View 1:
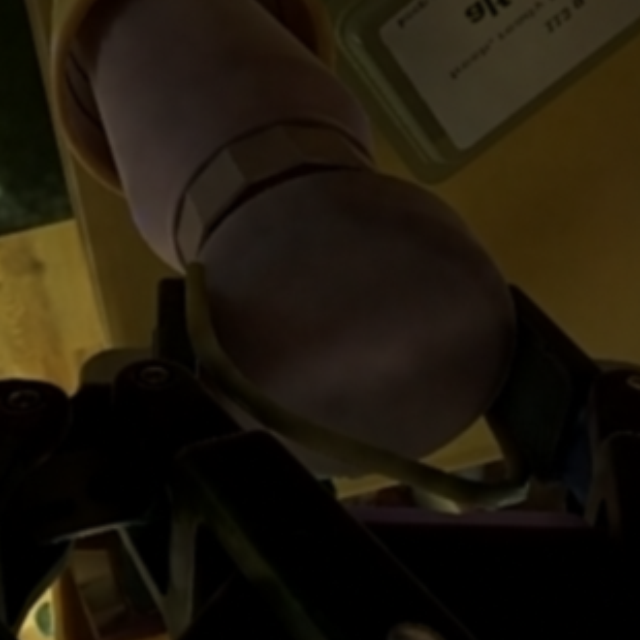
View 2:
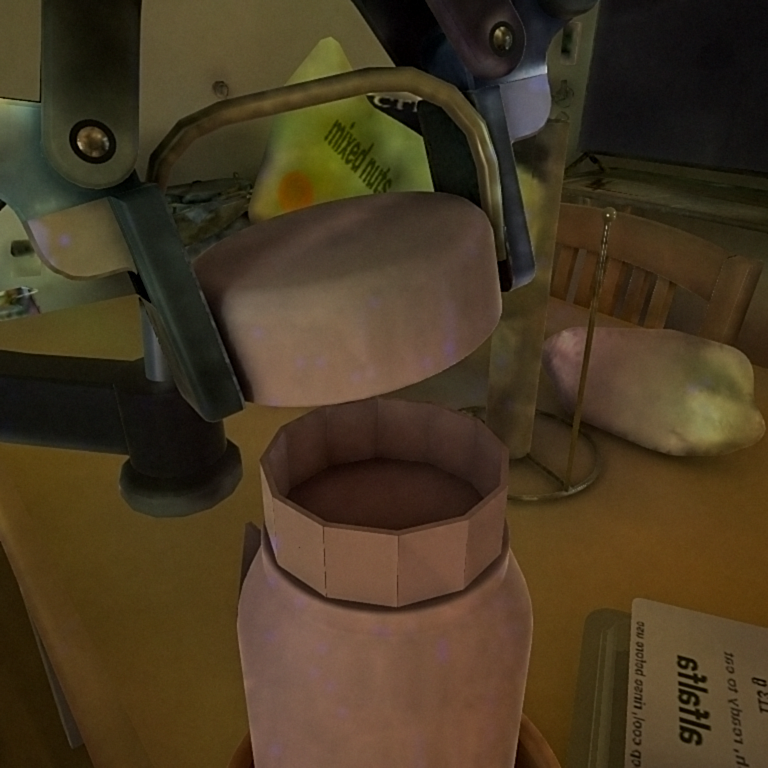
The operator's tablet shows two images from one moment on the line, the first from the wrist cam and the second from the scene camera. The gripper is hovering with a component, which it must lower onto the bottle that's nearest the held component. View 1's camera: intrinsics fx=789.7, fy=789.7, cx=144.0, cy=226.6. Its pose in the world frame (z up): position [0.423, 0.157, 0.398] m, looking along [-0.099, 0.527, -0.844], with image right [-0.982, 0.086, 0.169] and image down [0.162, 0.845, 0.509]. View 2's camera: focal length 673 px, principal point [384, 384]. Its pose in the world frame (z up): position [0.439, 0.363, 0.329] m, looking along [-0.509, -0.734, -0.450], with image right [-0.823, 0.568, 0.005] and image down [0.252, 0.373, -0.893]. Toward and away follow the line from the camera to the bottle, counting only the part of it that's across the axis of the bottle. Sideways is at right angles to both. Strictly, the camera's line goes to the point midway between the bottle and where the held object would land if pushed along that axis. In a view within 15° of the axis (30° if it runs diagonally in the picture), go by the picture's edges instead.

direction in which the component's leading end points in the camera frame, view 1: [0.03, -0.46, 0.89]
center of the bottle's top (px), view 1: [302, 257]
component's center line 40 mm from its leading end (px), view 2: [302, 120]
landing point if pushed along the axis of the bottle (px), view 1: [288, 234]
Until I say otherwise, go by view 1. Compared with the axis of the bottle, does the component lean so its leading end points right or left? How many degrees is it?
right, 7.5°
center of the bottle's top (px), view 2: [385, 454]
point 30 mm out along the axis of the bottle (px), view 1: [352, 338]
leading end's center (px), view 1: [332, 305]
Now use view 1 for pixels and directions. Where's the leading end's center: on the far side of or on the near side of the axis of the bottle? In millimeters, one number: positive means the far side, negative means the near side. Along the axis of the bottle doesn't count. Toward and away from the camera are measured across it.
-7.8
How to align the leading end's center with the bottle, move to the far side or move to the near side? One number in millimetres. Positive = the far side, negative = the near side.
7.8
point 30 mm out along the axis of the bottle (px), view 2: [386, 323]
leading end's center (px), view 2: [352, 328]
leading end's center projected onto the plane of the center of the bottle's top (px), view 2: [354, 444]
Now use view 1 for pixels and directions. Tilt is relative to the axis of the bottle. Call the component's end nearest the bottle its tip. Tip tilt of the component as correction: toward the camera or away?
As correction, the tip should be tilted 9.1° toward the camera.
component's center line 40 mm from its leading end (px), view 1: [380, 446]
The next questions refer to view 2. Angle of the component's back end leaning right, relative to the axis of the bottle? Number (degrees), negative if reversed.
-11.6
